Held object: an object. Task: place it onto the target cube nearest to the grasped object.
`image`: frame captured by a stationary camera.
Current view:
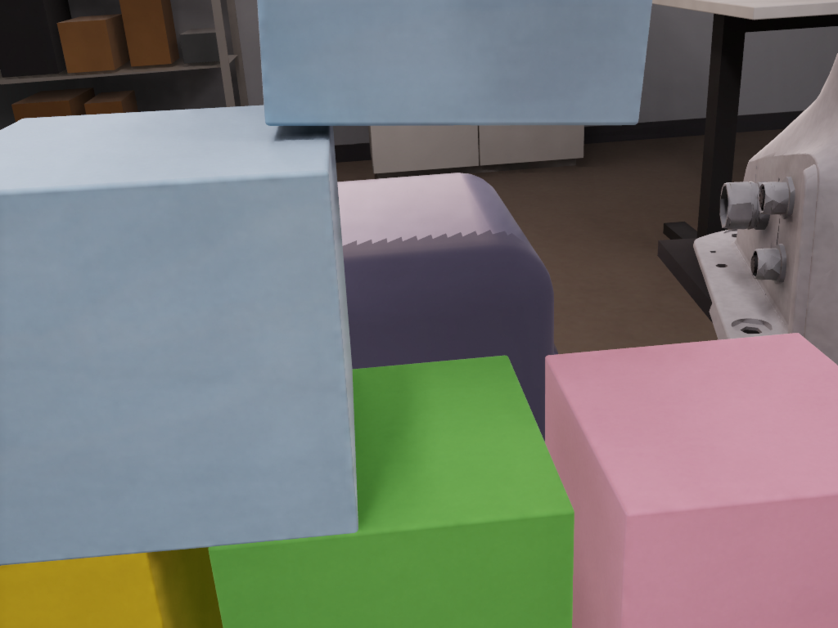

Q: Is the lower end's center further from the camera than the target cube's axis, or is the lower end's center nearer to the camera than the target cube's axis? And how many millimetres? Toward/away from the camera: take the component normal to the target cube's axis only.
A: 24 mm further

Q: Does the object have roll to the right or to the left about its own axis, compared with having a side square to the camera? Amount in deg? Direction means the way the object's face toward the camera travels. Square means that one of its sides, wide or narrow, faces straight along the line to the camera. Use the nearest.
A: 4.9° right

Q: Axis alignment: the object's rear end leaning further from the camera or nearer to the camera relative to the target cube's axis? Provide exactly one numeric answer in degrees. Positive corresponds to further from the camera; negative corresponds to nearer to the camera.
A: -1.0

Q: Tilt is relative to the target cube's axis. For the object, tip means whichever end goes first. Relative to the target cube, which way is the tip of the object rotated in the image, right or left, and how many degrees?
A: Left, 3.8 degrees

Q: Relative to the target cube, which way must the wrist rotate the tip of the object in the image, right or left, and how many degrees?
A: Right, 3.8 degrees

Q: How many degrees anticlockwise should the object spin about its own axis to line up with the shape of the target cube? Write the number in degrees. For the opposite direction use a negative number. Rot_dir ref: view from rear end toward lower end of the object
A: +1.7

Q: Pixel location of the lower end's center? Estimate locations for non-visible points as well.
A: (439, 93)

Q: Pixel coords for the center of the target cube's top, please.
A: (447, 427)

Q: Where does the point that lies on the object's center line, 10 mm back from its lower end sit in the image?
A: (440, 46)

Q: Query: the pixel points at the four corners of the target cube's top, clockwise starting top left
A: (353, 367), (509, 353), (577, 511), (360, 533)

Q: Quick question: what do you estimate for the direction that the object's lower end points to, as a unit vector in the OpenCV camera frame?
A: [-0.01, 0.91, 0.41]

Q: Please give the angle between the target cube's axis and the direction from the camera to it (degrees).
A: 59.1

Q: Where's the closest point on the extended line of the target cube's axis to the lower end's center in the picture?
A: (432, 113)

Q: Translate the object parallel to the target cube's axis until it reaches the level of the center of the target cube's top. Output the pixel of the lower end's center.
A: (452, 378)

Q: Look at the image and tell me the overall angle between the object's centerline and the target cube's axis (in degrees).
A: 4.0
